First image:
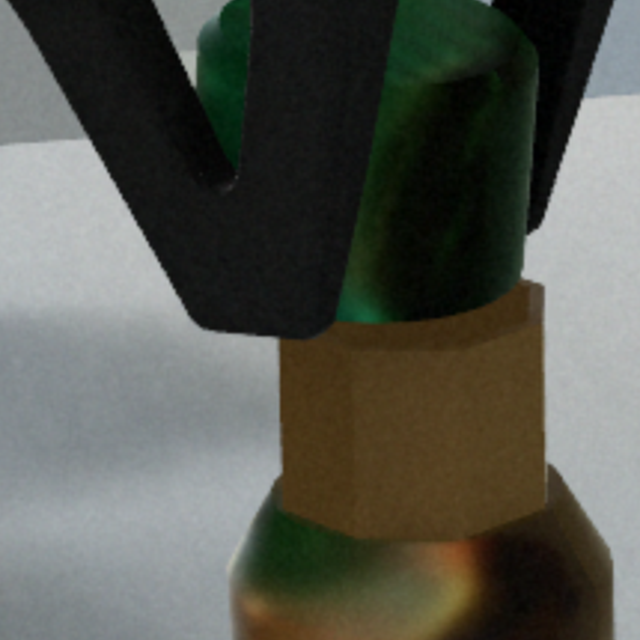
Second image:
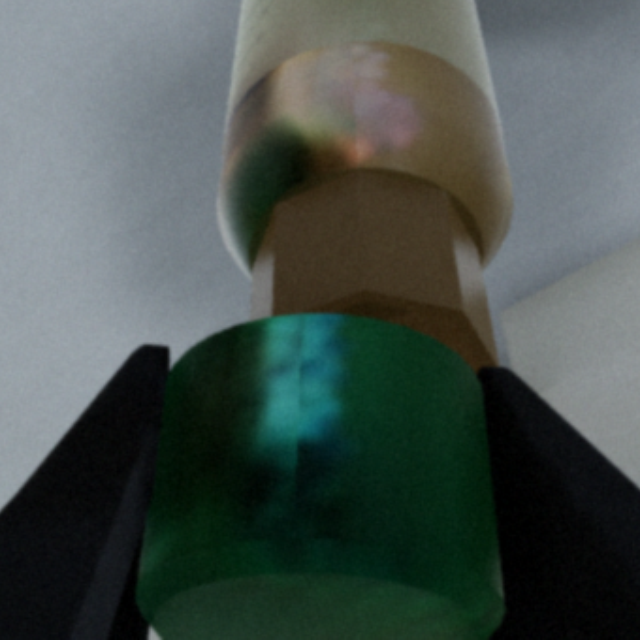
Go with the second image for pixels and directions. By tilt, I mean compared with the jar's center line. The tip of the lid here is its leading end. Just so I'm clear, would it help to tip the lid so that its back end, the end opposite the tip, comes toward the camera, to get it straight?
Yes
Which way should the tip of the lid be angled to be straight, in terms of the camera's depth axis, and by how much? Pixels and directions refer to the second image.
Away from the camera, 7°
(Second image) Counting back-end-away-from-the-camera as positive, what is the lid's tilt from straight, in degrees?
7 degrees
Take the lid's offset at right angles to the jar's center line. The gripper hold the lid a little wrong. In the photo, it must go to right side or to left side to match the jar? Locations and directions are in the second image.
Right side
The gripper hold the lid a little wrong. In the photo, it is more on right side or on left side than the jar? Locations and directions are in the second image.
Left side
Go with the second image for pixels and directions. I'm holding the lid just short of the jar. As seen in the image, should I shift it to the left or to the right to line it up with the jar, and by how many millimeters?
To the right, 5 mm
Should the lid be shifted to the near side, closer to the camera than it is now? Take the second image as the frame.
No
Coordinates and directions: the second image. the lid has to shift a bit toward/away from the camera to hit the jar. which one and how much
away, 3 mm
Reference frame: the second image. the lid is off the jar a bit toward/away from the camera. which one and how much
toward, 3 mm
